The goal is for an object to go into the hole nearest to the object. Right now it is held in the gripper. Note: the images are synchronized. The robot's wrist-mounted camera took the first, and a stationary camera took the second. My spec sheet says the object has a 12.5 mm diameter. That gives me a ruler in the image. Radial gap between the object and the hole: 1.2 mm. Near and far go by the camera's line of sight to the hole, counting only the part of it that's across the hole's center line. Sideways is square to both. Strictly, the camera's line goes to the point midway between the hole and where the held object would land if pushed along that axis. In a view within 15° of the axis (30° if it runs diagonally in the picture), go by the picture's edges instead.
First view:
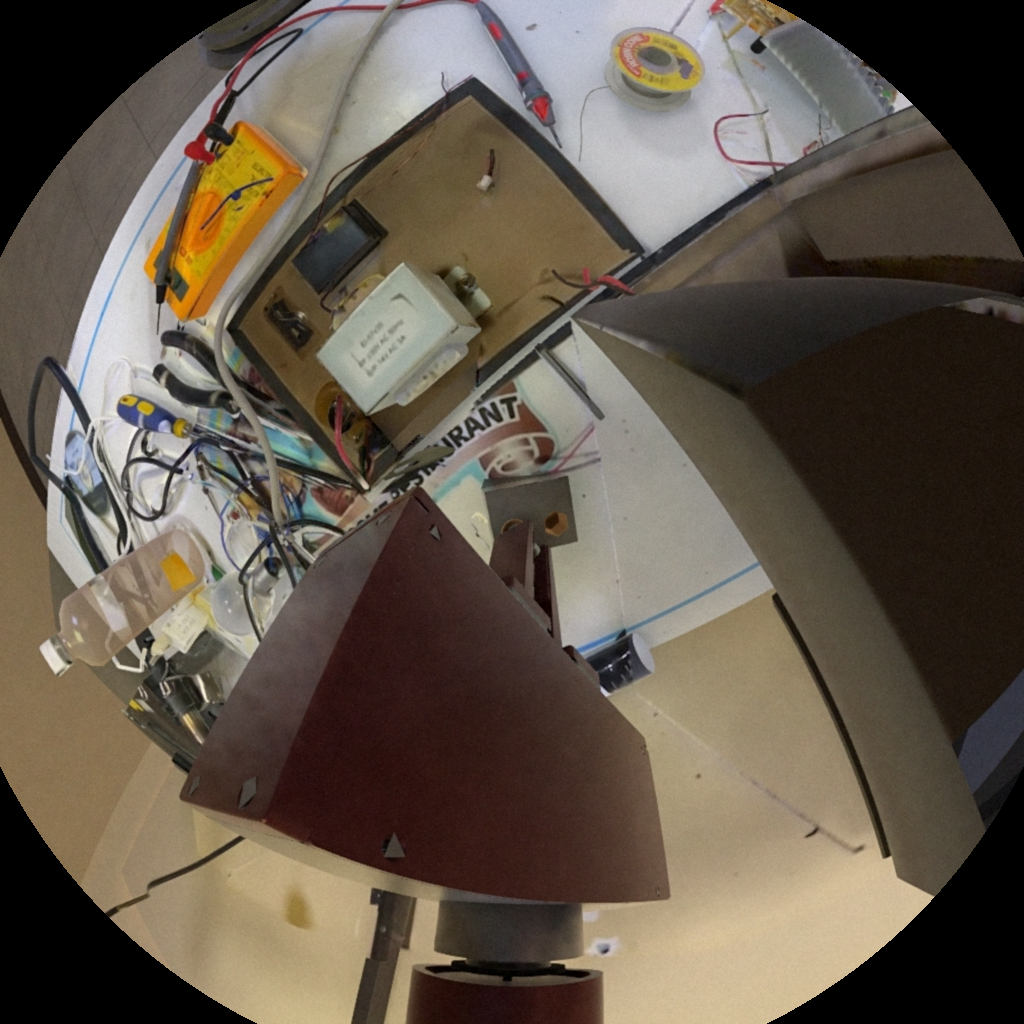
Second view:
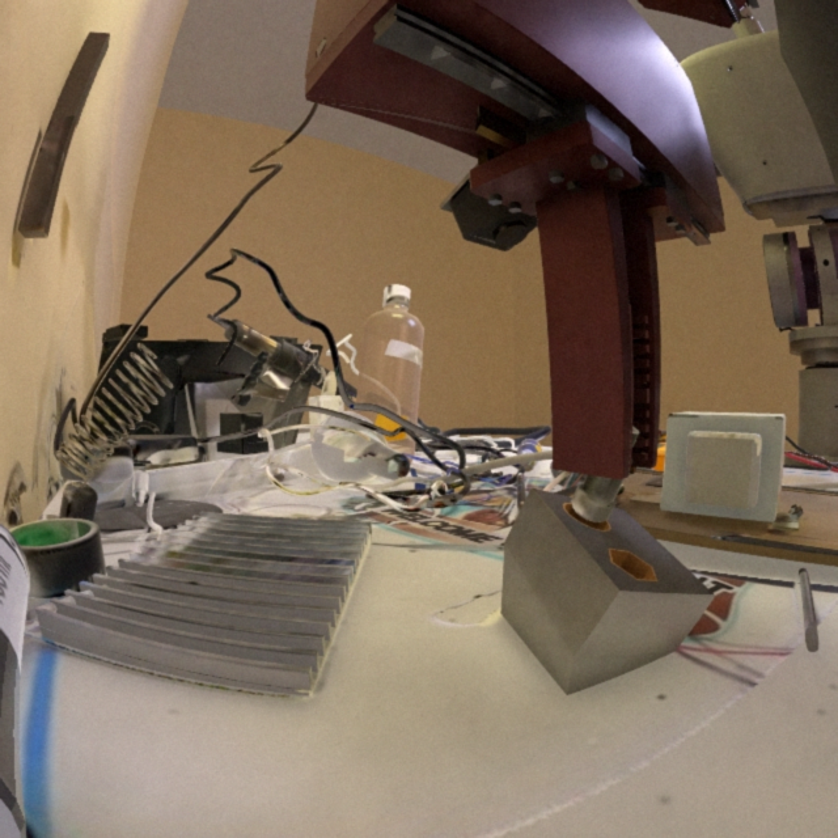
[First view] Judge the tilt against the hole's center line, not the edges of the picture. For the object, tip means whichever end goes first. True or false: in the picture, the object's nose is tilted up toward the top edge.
True

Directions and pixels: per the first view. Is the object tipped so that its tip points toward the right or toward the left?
Its tip points toward the left.
